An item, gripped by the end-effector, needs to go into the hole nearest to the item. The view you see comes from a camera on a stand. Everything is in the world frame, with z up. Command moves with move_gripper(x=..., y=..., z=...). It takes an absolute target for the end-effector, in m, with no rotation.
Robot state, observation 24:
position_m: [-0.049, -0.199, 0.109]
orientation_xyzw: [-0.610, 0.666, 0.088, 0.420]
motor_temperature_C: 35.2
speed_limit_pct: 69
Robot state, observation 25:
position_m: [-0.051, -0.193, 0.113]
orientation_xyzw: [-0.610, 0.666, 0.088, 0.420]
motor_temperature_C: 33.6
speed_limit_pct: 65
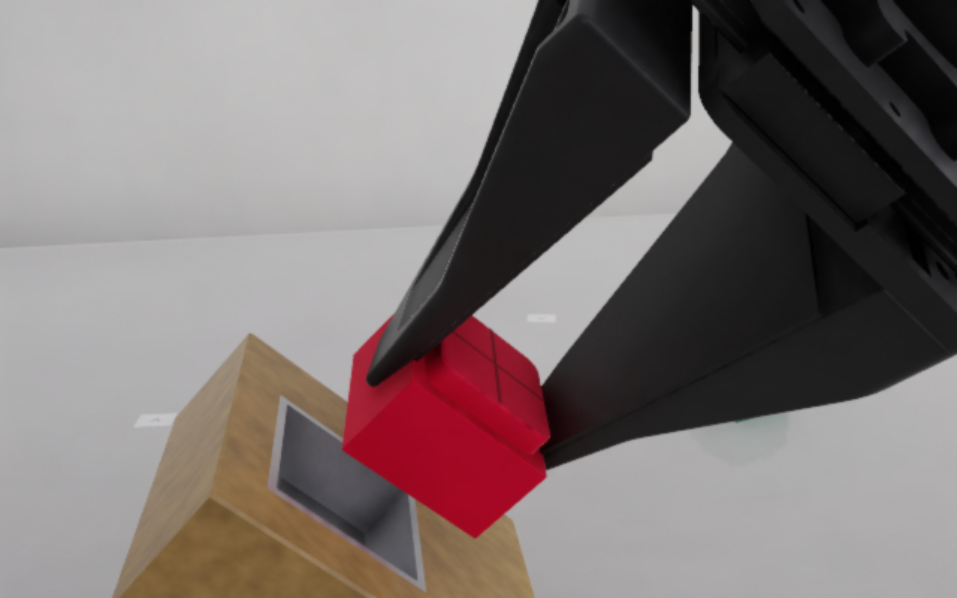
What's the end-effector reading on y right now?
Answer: -0.193
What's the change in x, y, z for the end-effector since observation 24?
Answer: [-0.002, 0.006, 0.004]
